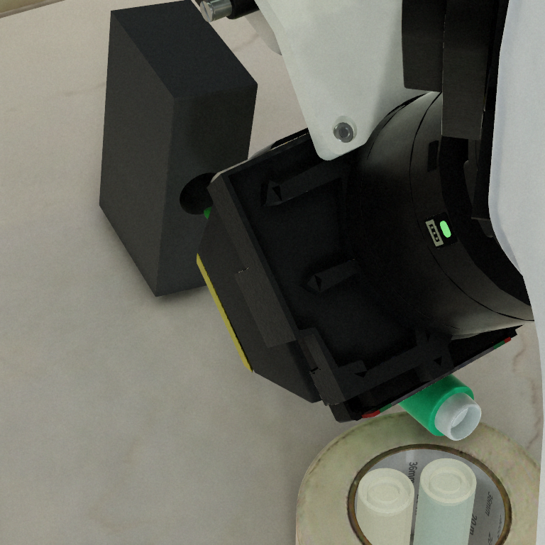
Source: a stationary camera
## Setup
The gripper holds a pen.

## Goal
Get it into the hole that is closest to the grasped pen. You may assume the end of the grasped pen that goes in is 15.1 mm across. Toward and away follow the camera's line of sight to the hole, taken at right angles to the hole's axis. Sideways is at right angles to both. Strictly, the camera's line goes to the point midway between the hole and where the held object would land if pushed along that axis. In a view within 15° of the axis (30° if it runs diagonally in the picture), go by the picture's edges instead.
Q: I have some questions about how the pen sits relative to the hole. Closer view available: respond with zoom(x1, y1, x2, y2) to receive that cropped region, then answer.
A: zoom(150, 150, 250, 250)
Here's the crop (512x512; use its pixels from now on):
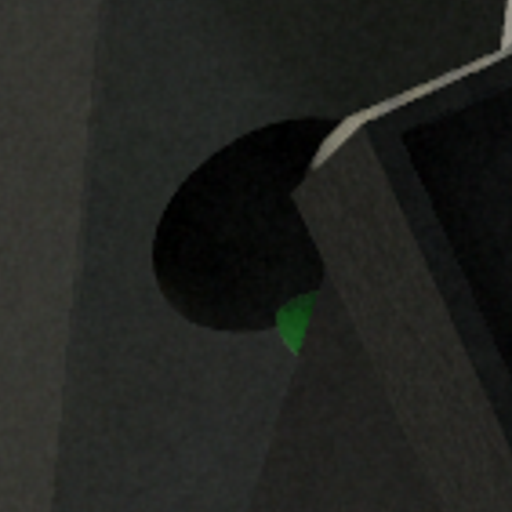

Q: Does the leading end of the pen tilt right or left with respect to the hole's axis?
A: Left

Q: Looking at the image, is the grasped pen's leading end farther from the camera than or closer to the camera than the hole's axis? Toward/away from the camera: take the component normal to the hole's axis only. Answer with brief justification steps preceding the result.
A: Leading end at (302, 301), hole at (274, 225)
Gap along the axis ≈ 3.7 mm
Pushed straight in, it lands at (277, 265)
Its miss has a component of 34.3 px farther from the camera
Scale that way ≈ 11.26 px/mm
Offset = 34.3 / 11.26 = 3.0 mm
Final answer: Farther

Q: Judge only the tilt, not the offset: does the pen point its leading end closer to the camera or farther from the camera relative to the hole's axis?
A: Farther
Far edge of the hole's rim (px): (327, 302)
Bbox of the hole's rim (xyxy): [152, 117, 394, 332]
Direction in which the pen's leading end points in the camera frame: [-0.57, -0.48, 0.67]
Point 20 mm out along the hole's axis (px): (410, 420)
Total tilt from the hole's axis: 11°
